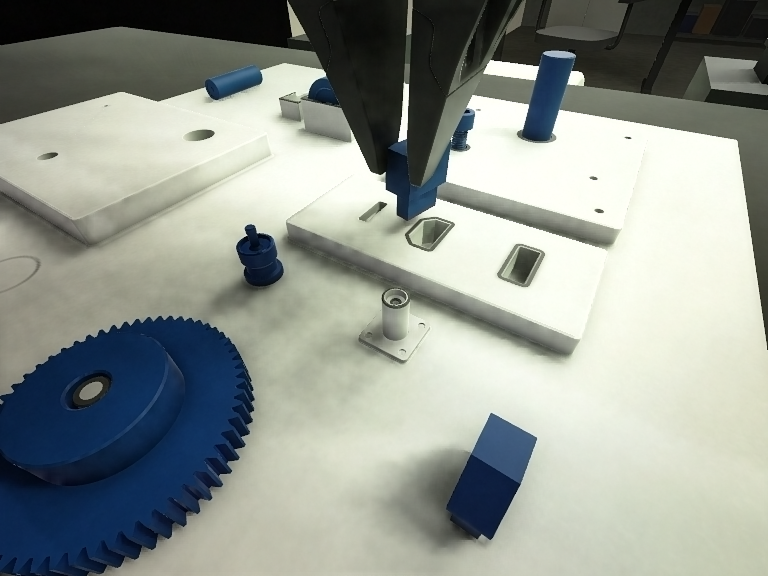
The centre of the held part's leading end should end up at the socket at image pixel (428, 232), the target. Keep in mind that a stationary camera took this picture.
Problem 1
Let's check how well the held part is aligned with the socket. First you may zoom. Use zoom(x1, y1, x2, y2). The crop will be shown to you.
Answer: zoom(360, 160, 470, 270)
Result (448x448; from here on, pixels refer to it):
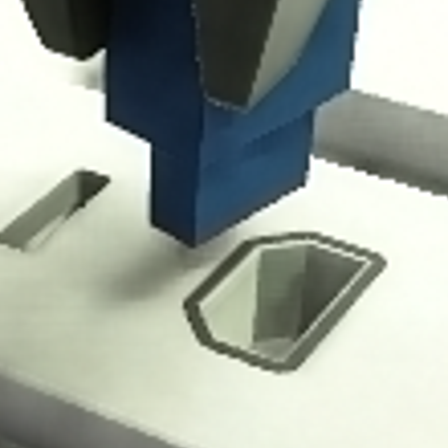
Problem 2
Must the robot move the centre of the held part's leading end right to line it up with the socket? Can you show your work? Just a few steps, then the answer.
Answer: Leading end at [221, 199], socket at [279, 294]
Gap along the axis ≈ 5.5 mm
Pushed straight in, it lands at [219, 247]
Its miss has a component of 63.4 px left
Scale that way ≈ 10.17 px/mm
Offset = 63.4 / 10.17 = 6.2 mm
Answer: Yes
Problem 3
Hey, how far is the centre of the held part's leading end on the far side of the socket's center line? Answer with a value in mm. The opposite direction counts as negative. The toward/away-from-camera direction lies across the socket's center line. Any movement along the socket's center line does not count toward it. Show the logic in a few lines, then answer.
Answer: Leading end at [221, 199], socket at [279, 294]
Gap along the axis ≈ 5.5 mm
Pushed straight in, it lands at [219, 247]
Its miss has a component of 43.2 px farther from the camera
Scale that way ≈ 5.8 px/mm
Offset = 43.2 / 5.8 = 7.4 mm
Answer: 7.4
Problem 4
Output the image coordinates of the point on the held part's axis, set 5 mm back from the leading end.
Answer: [225, 154]
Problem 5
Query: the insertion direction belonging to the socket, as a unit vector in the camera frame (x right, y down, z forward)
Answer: [0.01, 0.72, 0.70]
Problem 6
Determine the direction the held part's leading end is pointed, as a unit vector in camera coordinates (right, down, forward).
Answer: [0.00, 0.72, 0.70]
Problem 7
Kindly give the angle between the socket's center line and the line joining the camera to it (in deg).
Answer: 55°
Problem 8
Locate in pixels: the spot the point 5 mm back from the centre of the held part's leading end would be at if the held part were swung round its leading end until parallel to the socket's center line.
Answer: [224, 154]
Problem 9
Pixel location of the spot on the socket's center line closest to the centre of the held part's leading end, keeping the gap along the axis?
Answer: [283, 245]
